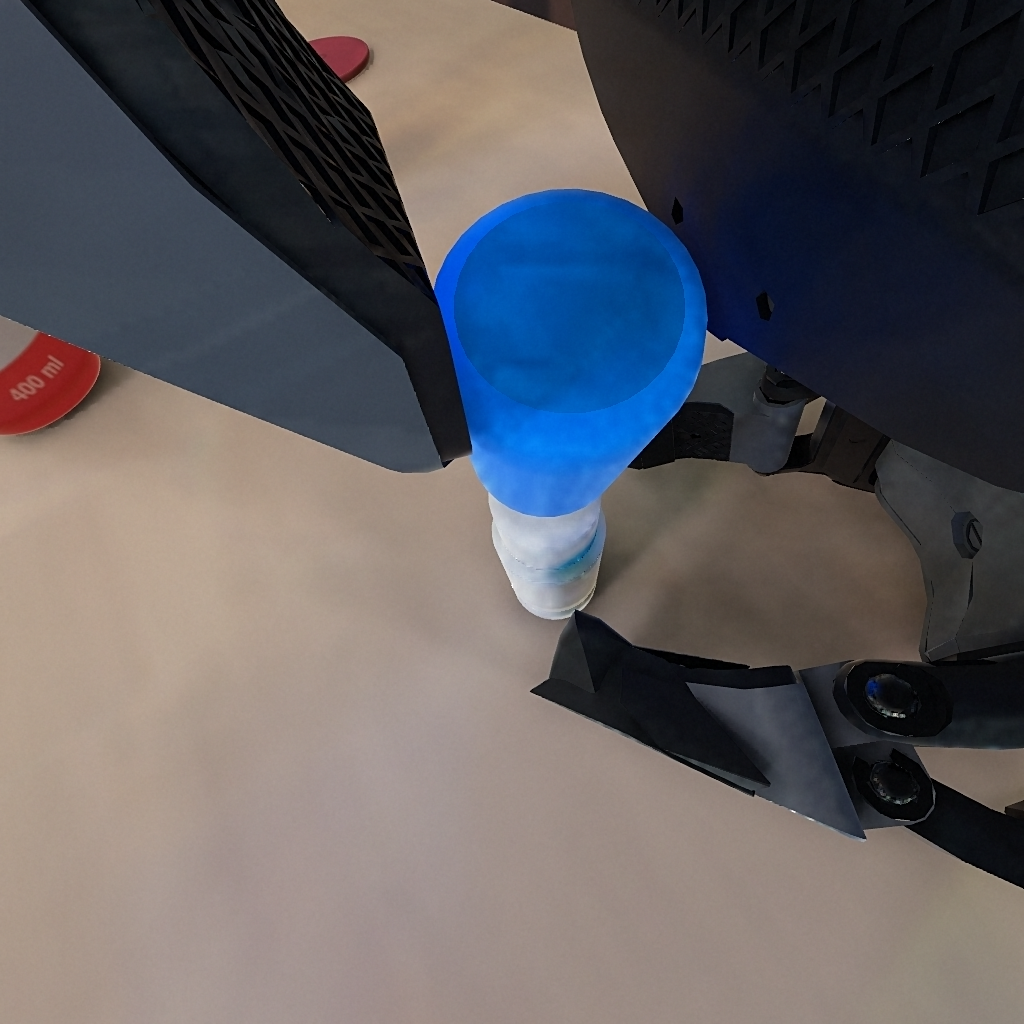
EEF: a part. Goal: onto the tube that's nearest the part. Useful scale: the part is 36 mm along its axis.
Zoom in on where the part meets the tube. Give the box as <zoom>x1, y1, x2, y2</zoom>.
<zoom>300, 20, 860, 580</zoom>
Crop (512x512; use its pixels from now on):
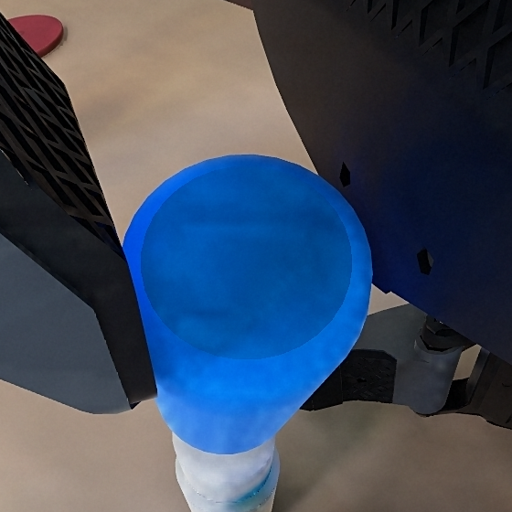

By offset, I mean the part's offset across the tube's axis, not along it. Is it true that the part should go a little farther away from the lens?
No

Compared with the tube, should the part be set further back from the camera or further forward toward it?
Further forward

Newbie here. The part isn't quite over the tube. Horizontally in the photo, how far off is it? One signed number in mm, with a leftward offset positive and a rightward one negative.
-1 mm

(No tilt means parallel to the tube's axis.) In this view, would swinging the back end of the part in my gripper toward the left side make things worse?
No

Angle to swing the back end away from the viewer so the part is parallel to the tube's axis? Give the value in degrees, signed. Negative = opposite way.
17

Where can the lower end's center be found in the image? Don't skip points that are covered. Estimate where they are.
(224,386)

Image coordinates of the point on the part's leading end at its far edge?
(219,321)

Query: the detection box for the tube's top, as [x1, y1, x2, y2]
[171, 386, 276, 478]

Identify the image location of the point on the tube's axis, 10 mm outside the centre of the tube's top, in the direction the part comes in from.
(220,404)

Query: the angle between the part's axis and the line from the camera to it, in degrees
18 deg

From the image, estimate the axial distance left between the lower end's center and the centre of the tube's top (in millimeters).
14 mm
